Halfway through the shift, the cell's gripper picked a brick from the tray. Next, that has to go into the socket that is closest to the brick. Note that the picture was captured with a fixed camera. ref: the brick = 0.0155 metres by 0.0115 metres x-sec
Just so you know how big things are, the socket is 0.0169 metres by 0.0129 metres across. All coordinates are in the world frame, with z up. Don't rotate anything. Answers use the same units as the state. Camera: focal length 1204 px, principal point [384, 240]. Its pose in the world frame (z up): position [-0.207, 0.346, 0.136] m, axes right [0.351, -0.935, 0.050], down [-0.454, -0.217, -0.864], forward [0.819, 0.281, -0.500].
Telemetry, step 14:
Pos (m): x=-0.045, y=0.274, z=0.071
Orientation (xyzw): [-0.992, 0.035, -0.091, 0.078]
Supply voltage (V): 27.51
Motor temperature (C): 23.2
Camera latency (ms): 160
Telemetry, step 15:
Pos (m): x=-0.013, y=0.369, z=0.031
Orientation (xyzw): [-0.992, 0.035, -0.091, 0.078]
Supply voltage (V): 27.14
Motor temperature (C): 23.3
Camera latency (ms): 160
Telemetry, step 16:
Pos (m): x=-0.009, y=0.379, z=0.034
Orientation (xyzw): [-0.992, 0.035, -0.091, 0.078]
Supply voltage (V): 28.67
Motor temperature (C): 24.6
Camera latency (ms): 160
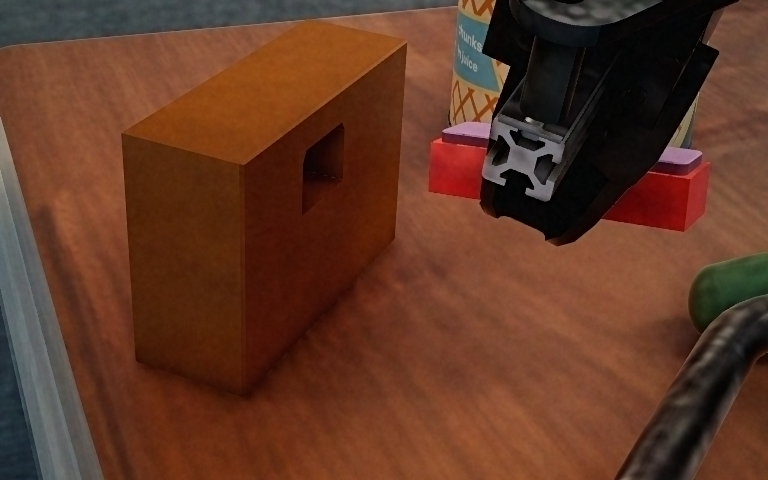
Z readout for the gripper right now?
0.034
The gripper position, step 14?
x=-0.045, y=0.274, z=0.071
